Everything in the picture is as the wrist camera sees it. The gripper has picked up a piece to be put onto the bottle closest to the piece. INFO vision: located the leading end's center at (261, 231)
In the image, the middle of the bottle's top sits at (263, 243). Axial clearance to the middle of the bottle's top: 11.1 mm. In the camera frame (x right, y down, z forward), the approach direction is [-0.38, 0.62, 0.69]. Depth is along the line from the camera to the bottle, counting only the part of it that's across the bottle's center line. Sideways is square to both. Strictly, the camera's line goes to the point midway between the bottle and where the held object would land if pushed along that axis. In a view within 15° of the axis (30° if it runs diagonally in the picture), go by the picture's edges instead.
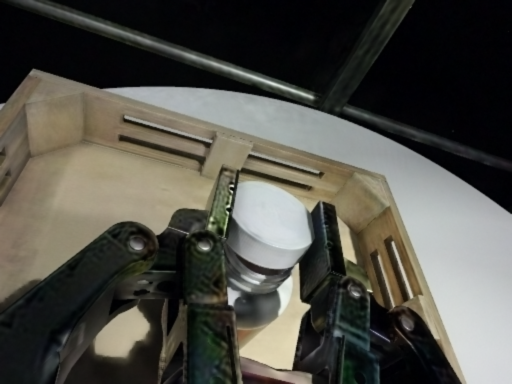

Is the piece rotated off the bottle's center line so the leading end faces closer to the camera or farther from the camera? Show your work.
Leading end at (261, 231)
10 mm back along its center line: (271, 214)
If it were straight, that would be at (271, 217)
The difference has a component of 3.1 px farther from the camera
At about 1.77 px/mm, that's 3.1 / 1.77 = 1.8 mm
Its upper end leans asin(1.8 / 10) = 10° that way, so its leading end points closer to the camera
=> closer
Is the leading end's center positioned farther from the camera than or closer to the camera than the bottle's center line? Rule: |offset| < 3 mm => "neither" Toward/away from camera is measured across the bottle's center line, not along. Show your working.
Leading end at (261, 231), bottle at (263, 243)
Gap along the axis ≈ 11.1 mm
Pushed straight on, it lands at (251, 245)
Its miss has a component of 8.4 px closer to the camera
Scale that way ≈ 1.74 px/mm
Offset = 8.4 / 1.74 = 4.8 mm
=> closer
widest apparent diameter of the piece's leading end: 95 px
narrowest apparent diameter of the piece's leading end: 59 px
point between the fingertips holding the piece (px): (270, 199)
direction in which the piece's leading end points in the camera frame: [-0.38, 0.76, 0.54]
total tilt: 12°
